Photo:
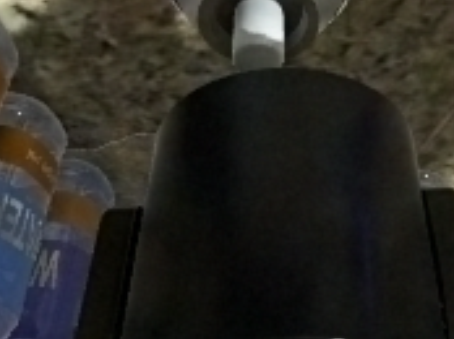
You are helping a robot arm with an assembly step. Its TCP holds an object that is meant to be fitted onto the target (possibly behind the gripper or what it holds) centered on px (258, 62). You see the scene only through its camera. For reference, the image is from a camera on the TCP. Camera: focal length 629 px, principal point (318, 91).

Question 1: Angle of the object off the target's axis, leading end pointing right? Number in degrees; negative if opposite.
+1

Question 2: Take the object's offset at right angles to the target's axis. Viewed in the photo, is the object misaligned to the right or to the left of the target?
Right

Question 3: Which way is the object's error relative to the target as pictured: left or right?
Right

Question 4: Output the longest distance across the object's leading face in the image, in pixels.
258 px

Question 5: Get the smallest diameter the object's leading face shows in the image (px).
154 px

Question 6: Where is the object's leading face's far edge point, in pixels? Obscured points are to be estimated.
(284, 222)

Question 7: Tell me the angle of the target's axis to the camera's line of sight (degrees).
45°

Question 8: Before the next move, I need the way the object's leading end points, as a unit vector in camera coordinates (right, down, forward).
[-0.04, -0.74, 0.67]

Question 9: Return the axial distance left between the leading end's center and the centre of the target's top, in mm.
27.4 mm

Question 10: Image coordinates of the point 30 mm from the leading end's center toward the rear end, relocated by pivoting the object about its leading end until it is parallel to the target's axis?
(288, 299)

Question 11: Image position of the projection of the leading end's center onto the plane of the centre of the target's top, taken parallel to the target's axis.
(284, 59)
